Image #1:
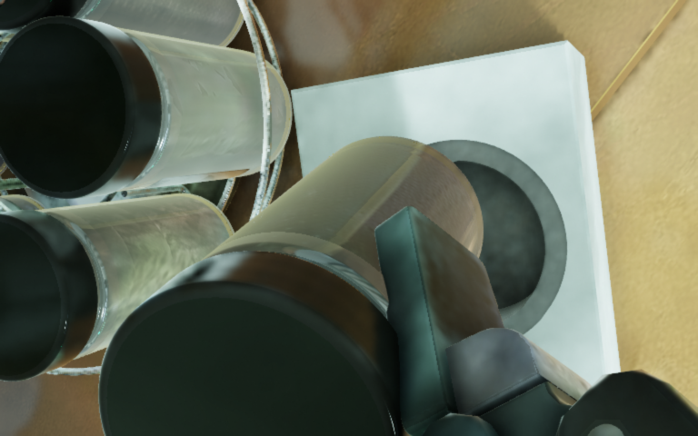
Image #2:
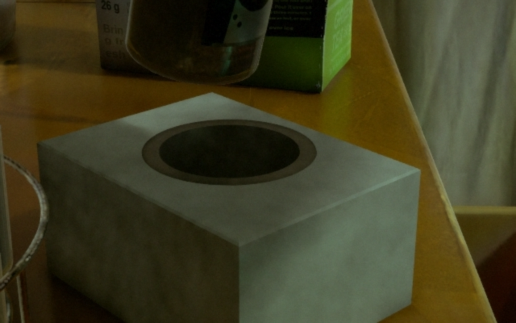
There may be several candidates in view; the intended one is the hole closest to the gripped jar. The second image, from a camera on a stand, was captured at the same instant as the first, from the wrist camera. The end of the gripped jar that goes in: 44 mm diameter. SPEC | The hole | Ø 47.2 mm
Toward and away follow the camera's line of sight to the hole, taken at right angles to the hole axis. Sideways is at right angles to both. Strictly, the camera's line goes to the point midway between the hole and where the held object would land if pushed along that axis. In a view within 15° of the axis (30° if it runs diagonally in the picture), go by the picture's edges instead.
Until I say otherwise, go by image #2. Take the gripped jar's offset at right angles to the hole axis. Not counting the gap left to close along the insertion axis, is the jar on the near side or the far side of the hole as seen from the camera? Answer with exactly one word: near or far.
far
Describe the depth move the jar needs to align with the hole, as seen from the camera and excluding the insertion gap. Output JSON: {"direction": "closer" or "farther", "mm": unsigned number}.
{"direction": "closer", "mm": 3.7}
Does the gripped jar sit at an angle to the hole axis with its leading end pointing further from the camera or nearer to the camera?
Further
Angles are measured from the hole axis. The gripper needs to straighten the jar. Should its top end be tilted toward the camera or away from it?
away
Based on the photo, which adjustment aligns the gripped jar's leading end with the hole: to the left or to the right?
Right
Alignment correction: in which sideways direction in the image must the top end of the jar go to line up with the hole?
Left
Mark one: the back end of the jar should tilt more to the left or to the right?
left
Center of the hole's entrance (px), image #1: (457, 247)
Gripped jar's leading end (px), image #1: (392, 223)
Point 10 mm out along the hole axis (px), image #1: (448, 252)
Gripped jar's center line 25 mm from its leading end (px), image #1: (365, 261)
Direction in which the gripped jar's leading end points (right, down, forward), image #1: [0.28, -0.31, 0.91]
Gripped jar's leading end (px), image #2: (191, 56)
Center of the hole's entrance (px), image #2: (229, 149)
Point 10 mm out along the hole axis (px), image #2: (229, 121)
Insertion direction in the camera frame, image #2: [0.00, 0.92, 0.39]
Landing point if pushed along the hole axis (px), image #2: (193, 146)
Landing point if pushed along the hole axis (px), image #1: (428, 211)
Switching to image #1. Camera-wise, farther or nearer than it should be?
Farther
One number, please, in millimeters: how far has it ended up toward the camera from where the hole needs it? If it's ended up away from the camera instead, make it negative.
-3.3 mm
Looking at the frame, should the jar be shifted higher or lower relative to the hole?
Lower
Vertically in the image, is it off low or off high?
High
